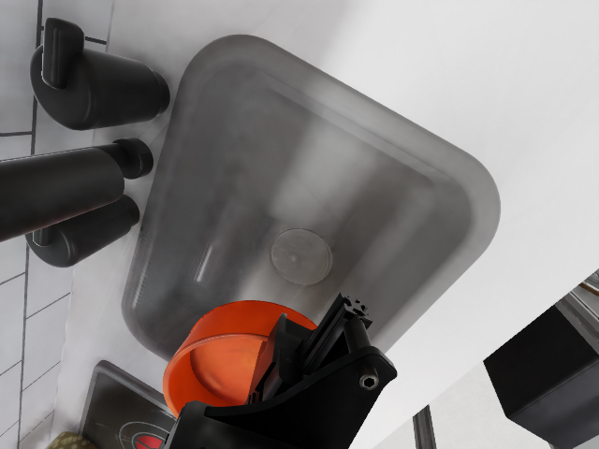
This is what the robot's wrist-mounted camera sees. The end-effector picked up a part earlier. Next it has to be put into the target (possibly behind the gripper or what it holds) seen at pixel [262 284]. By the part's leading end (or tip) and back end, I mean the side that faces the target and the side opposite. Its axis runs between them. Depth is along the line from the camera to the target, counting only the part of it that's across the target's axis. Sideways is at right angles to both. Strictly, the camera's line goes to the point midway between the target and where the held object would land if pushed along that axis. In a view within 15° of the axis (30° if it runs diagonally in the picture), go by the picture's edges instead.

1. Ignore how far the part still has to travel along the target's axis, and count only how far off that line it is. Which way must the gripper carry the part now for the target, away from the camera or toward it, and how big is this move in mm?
Toward the camera, 30.1 mm.
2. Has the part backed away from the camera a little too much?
Yes
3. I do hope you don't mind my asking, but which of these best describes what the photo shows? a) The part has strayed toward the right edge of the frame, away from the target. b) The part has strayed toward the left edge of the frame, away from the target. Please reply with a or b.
a
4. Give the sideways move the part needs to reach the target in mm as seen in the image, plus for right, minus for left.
-19.3 mm
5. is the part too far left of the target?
no
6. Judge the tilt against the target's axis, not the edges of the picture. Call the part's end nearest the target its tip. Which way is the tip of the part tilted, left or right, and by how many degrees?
Left, 12 degrees
